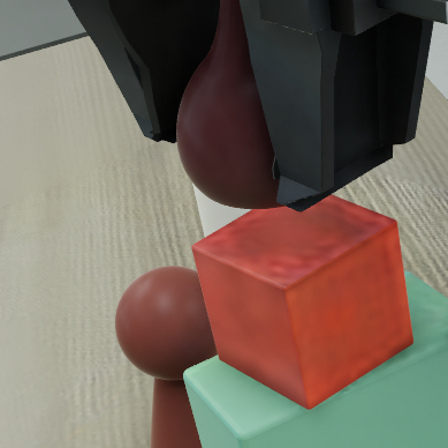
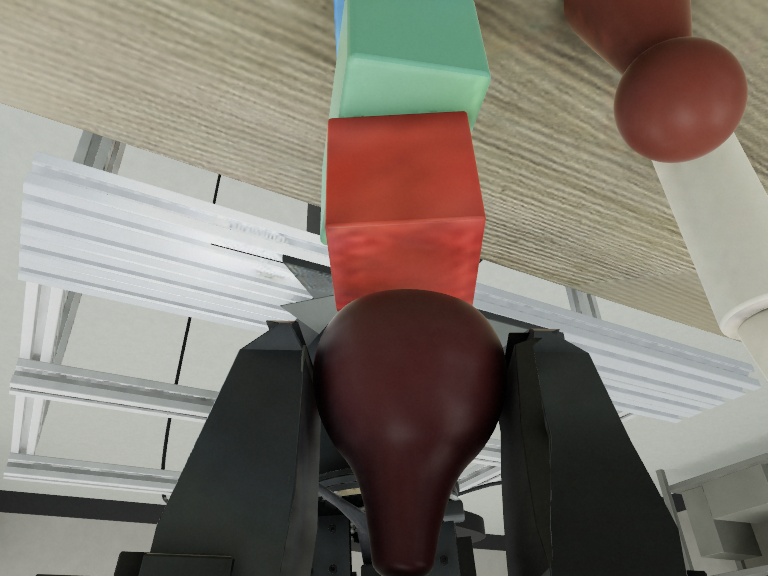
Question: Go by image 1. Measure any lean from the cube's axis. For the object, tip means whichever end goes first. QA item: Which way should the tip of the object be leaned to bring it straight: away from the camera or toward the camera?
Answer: The tip should be leaned 4° toward the camera.
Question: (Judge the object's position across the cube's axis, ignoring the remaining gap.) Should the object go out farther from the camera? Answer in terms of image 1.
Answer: Yes
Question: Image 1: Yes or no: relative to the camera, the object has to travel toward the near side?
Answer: No
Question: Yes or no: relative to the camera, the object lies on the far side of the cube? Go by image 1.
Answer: No
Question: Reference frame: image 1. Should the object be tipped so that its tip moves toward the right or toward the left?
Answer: Its tip should move toward the right.
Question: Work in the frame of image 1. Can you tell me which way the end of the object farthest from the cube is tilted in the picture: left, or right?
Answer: Right
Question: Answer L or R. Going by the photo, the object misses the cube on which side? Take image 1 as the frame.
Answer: L
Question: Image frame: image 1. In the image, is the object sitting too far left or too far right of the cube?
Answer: Left
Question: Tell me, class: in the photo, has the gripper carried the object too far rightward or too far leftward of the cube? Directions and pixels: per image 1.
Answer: It has carried it too far leftward.
